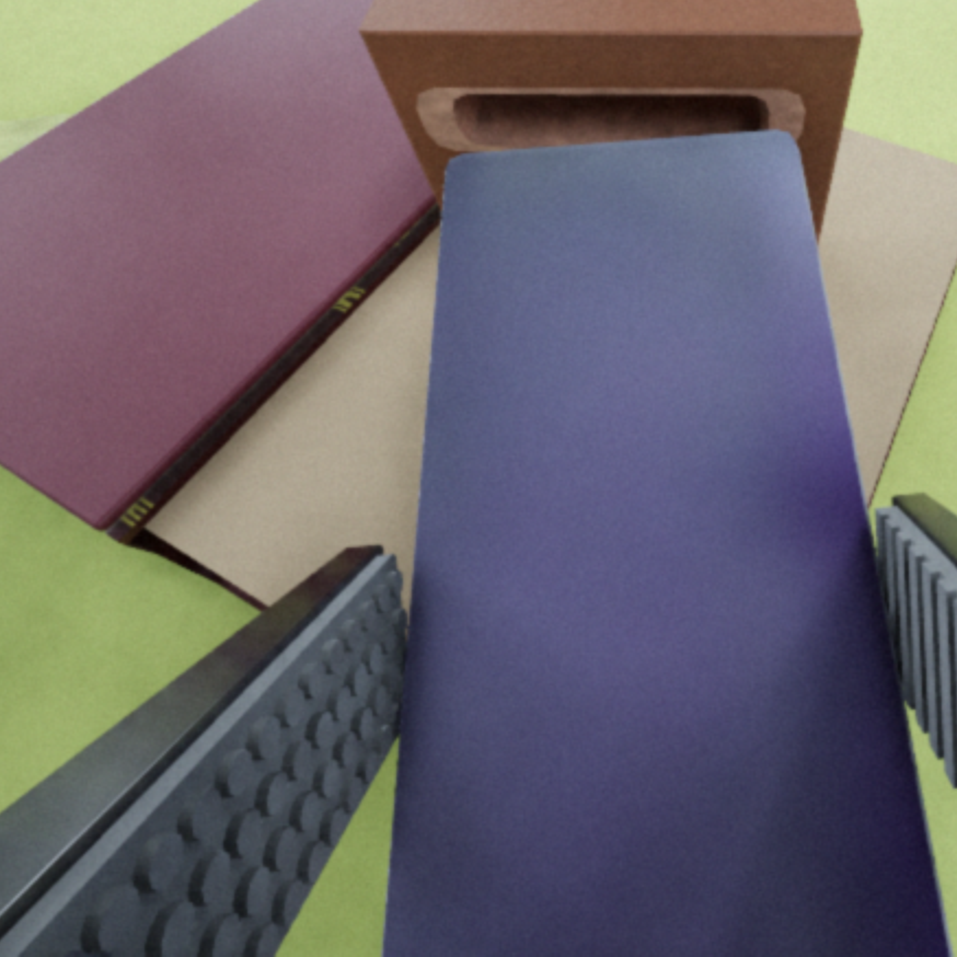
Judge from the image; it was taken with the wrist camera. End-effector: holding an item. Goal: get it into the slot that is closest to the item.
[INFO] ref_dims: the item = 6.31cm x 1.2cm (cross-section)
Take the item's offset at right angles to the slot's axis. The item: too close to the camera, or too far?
Too close
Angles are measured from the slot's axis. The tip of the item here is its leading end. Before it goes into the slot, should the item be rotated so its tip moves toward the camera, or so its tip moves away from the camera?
It should be rotated so its tip moves away from the camera.
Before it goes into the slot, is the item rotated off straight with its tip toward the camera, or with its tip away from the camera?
It's rotated with its tip toward the camera.
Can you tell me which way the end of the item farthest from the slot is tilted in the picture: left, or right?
Right
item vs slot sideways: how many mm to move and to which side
3 mm, left
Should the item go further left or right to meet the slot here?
left
